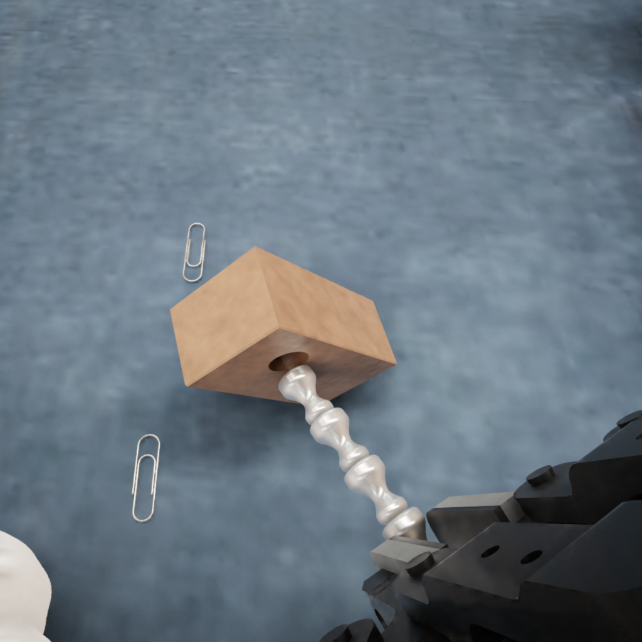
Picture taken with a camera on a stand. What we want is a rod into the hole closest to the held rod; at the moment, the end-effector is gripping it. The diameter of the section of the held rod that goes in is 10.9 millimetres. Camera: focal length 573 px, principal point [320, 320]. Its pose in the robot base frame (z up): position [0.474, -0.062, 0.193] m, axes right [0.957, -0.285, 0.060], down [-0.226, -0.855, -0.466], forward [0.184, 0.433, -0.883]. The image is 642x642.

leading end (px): [293, 376]
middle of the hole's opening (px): [288, 361]
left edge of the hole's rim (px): [268, 367]
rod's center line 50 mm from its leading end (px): [402, 525]
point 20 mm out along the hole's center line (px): [308, 429]
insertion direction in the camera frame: [-0.28, -0.86, 0.43]
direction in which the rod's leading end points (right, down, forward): [-0.56, -0.69, 0.47]
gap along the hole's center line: 2 mm
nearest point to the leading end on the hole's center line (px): [290, 369]

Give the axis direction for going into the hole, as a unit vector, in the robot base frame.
[0.00, 1.00, 0.00]

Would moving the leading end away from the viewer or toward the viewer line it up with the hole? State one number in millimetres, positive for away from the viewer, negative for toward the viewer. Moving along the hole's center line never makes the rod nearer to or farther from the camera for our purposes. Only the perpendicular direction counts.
-6

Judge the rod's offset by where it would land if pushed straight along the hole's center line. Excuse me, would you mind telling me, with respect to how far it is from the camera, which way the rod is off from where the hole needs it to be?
Too far from the camera

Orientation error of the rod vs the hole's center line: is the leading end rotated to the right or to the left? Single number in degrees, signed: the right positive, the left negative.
-18

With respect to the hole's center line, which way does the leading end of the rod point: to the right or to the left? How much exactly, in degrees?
left, 18 deg

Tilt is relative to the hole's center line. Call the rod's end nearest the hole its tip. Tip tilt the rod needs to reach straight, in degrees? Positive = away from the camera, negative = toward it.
-5°

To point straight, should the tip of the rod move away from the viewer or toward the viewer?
toward

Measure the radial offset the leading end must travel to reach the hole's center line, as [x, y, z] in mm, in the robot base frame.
[-0.7, 0.0, 5.9]

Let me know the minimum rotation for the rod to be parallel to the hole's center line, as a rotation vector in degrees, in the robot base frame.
[7, 0, -17]

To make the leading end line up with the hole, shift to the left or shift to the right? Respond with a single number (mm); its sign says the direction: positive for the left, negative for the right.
0

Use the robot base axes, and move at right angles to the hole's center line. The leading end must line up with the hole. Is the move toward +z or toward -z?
+z
